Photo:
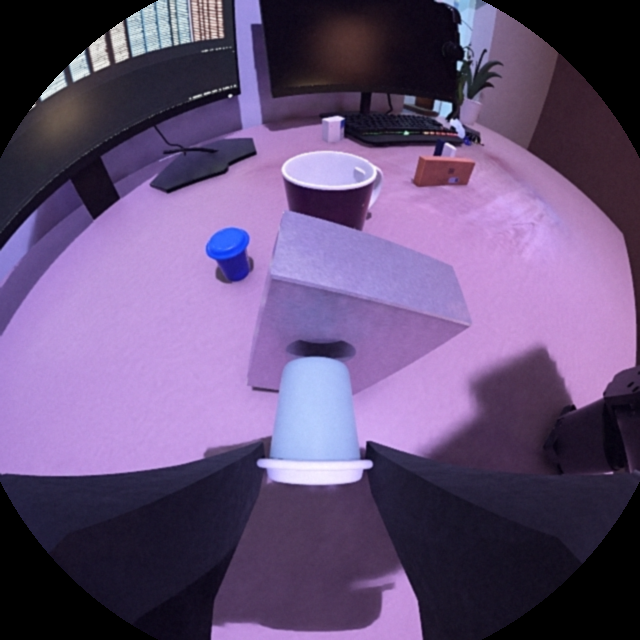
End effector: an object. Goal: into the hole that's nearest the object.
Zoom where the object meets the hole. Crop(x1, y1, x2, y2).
crop(170, 270, 430, 530)
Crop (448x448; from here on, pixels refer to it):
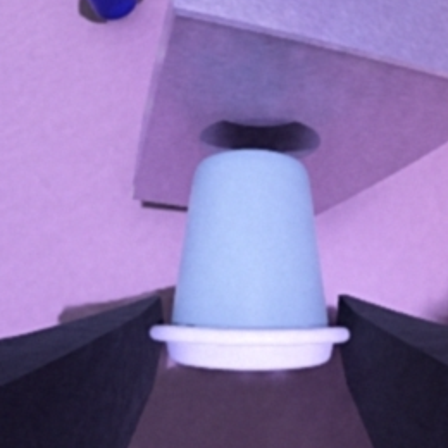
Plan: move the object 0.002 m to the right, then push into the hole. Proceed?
Not yet. Swing the object's rear end 2° further from the camera, pivoting on its leading end. Then make that move, and guide it straight in.
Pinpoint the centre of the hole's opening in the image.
(259, 143)
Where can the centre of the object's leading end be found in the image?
(251, 169)
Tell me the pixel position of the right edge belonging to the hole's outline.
(319, 144)
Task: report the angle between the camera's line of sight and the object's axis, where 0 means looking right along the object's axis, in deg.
68
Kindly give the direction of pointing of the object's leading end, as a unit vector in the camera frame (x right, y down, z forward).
[0.00, -0.84, 0.55]
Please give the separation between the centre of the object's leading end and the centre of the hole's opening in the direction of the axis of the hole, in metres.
0.006
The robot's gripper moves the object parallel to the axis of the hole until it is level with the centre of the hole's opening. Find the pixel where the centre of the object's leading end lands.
(252, 143)
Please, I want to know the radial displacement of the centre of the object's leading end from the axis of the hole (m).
0.002
